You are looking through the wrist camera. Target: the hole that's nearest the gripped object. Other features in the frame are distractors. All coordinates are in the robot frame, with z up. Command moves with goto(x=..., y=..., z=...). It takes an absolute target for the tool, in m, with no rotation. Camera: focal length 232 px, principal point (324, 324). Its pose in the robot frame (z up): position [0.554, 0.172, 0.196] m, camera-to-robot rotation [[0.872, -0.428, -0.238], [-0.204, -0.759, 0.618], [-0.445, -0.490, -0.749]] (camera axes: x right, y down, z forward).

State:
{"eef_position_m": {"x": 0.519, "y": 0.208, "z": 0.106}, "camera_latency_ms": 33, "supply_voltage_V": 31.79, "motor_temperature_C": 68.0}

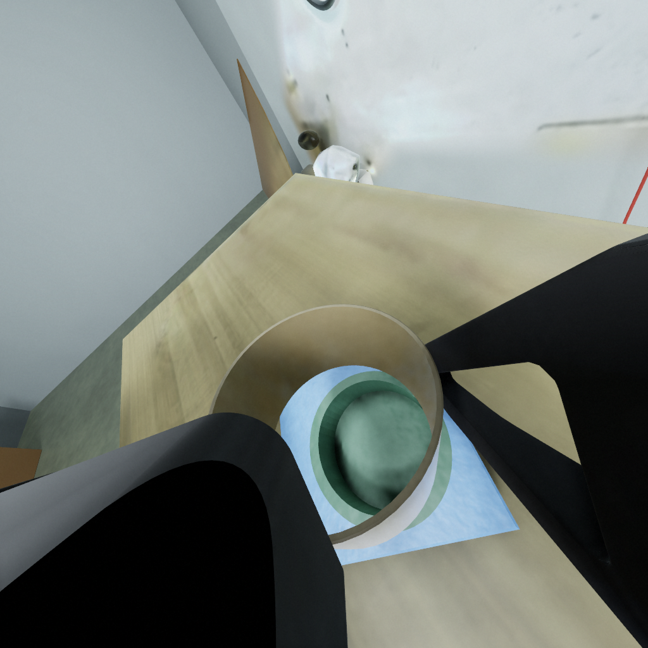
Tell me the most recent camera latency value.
33 ms
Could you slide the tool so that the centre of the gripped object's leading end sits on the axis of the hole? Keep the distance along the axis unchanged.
goto(x=0.517, y=0.212, z=0.106)
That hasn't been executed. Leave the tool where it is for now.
goto(x=0.519, y=0.208, z=0.106)
